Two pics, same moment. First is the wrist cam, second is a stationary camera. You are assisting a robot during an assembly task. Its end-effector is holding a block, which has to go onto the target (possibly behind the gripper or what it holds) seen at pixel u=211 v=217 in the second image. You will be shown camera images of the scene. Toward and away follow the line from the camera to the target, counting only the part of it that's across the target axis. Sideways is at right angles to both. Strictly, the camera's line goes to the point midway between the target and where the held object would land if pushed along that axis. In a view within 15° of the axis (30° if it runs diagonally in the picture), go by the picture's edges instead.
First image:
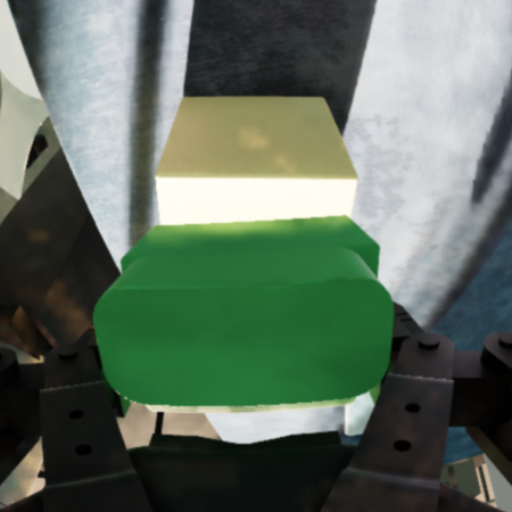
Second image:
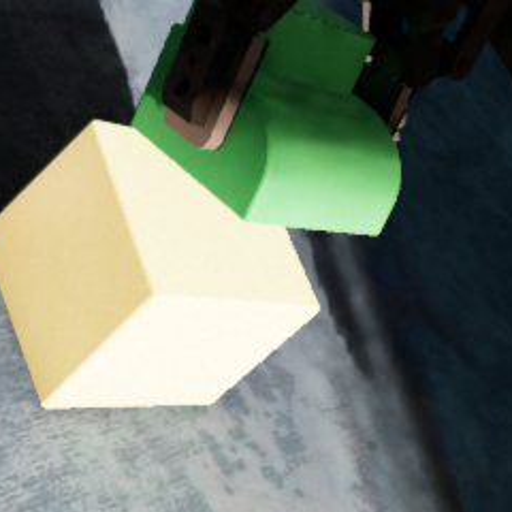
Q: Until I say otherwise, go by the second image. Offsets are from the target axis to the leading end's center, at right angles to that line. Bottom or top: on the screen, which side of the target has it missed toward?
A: bottom
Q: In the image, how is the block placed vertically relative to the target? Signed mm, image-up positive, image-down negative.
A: -2 mm
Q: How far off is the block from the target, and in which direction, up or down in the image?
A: 2 mm down
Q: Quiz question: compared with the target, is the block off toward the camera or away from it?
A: Toward it
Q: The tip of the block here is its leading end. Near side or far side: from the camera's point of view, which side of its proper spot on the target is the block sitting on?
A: Near side
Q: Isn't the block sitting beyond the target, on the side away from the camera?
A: No
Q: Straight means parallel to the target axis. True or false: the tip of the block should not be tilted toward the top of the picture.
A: False
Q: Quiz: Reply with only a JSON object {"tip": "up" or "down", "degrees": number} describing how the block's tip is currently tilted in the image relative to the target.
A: {"tip": "down", "degrees": 20.2}
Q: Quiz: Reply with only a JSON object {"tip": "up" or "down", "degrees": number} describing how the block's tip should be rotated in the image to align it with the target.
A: {"tip": "up", "degrees": 20.2}
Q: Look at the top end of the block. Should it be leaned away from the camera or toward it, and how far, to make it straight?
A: Toward the camera, 15.9 degrees
